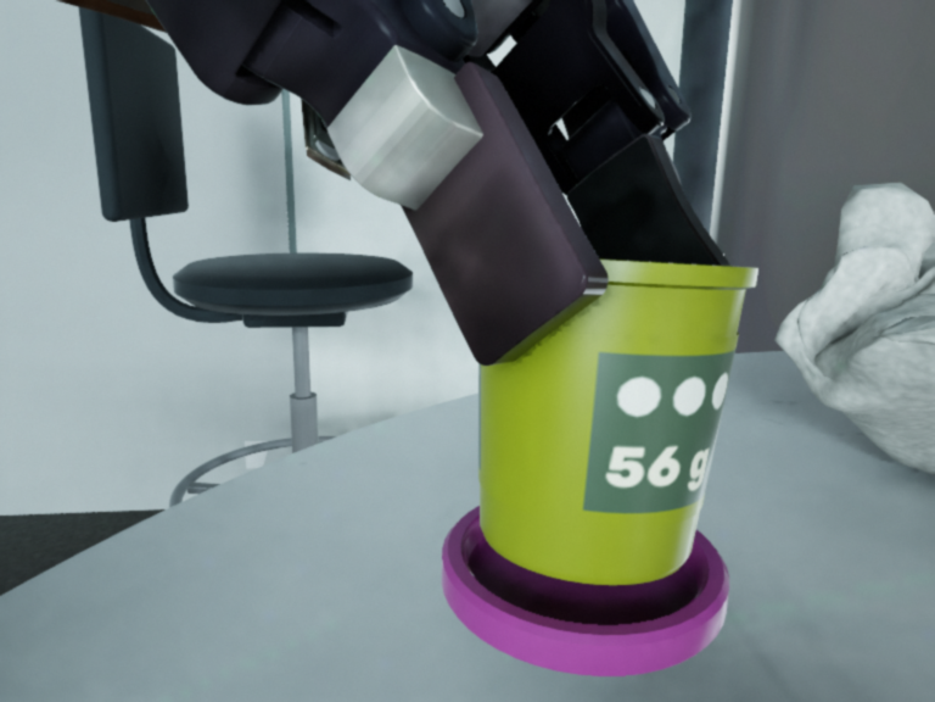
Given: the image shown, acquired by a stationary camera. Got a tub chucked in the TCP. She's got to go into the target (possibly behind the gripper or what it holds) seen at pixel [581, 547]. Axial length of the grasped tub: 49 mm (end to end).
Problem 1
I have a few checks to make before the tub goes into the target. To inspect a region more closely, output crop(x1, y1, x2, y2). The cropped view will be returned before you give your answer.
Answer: crop(300, 120, 840, 660)
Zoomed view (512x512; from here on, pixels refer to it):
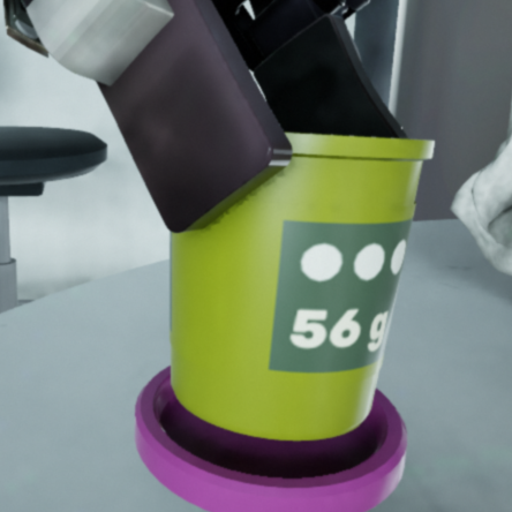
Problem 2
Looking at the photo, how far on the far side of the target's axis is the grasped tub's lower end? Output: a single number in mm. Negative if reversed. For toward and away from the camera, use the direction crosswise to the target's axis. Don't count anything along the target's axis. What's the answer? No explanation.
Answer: 0
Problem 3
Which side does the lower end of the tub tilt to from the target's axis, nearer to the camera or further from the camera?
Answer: Nearer
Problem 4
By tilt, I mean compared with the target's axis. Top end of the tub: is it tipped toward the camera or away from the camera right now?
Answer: away
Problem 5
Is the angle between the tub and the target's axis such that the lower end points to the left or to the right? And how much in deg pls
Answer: Left, 1°
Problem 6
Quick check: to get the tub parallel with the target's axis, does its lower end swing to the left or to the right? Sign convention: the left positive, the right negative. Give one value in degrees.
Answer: -1
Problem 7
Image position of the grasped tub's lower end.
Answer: (268, 394)
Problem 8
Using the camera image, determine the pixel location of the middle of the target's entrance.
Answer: (266, 405)
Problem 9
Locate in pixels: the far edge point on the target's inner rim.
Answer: (269, 355)
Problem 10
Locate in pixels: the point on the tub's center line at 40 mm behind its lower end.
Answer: (285, 184)
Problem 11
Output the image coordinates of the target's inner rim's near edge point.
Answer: (262, 475)
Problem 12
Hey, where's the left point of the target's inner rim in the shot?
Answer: (157, 393)
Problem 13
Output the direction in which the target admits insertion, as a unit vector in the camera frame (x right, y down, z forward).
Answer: [-0.01, 0.97, 0.25]
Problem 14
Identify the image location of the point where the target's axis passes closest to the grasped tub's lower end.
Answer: (267, 394)
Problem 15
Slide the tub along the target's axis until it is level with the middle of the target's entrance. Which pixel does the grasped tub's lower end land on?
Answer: (267, 404)
